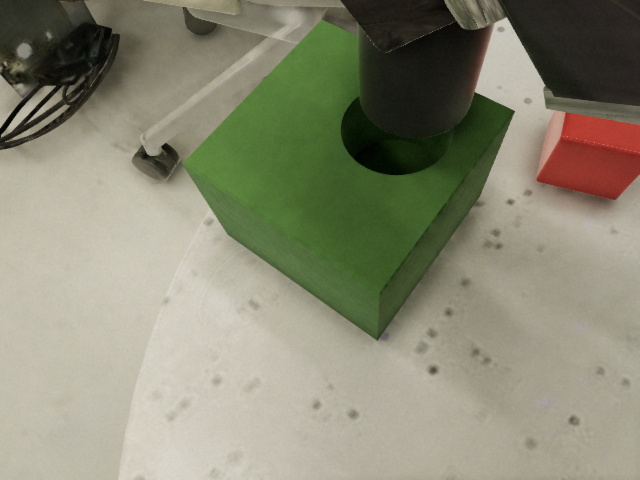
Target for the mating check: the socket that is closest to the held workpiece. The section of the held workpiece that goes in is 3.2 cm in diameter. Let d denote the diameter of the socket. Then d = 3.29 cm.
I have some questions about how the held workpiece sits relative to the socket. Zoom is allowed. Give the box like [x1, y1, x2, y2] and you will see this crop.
[330, 0, 580, 250]
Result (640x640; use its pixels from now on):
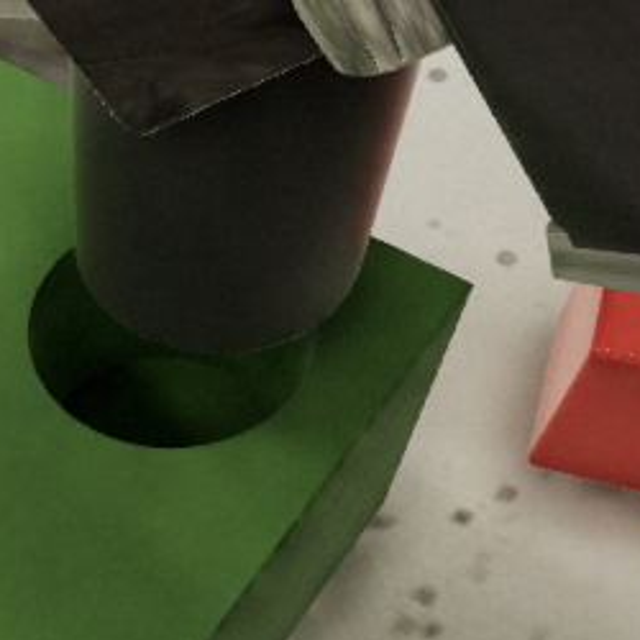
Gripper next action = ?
Shift the held workpiece 4.3 mm to the left and 6.4 mm nearer to the camera. Then slide it straight in.
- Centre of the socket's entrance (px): [170, 325]
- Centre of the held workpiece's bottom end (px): [216, 245]
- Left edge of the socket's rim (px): [28, 317]
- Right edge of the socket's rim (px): [316, 334]
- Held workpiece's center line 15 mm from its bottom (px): [230, 141]
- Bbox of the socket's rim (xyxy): [27, 214, 316, 448]
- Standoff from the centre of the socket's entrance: 6.5 mm
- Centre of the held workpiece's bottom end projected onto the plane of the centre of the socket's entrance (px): [211, 283]
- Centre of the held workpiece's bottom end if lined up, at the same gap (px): [172, 289]
